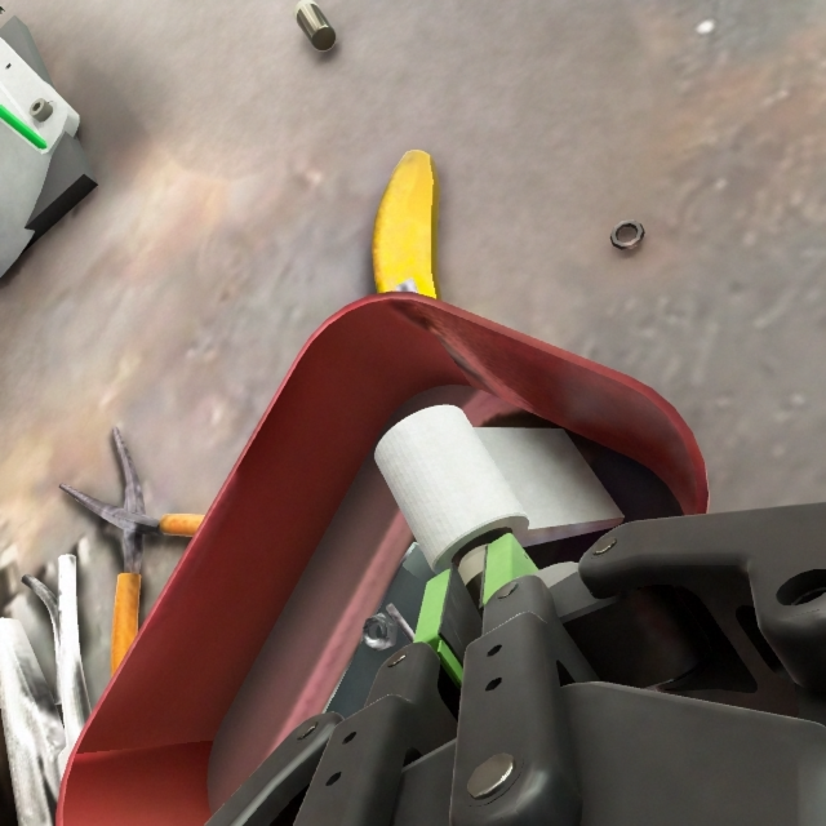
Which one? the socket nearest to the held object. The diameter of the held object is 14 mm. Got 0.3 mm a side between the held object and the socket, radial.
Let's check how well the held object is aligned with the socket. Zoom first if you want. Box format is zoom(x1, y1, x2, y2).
zoom(400, 490, 530, 620)
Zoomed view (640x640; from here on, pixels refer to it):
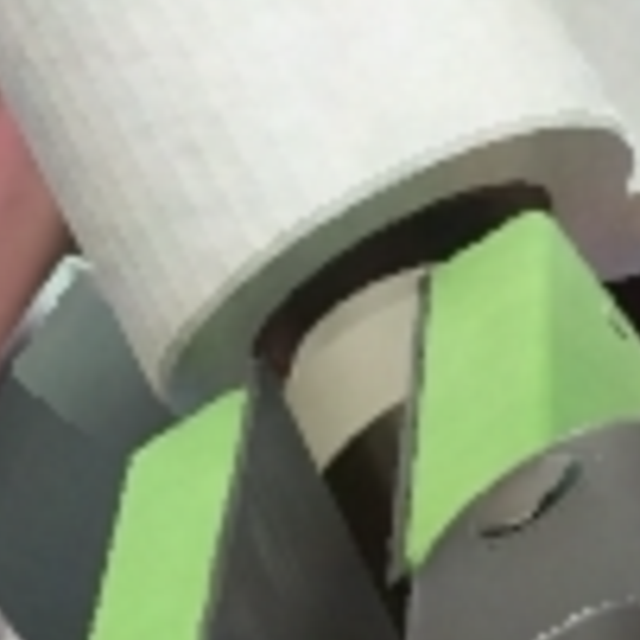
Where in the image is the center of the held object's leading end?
[390, 325]
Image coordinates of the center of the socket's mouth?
[403, 282]
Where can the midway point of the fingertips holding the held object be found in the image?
[481, 514]
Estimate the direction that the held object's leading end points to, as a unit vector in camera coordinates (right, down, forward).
[-0.36, -0.72, 0.59]
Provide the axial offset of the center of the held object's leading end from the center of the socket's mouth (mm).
2.4 mm
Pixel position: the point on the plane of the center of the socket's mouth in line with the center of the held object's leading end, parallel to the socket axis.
[367, 284]
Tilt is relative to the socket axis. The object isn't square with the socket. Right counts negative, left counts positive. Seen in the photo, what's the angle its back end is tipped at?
2.4°
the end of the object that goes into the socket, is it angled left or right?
right
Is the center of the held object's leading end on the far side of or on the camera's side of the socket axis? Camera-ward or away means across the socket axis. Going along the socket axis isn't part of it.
camera's side
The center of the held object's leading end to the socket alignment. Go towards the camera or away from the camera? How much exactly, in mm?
away, 2.4 mm
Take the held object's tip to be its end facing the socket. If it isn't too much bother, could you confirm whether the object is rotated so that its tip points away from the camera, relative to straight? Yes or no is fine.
Yes
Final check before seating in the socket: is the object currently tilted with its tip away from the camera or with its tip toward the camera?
It is tilted with its tip 6.0° away from the camera.
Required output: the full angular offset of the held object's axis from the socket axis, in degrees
6.5°
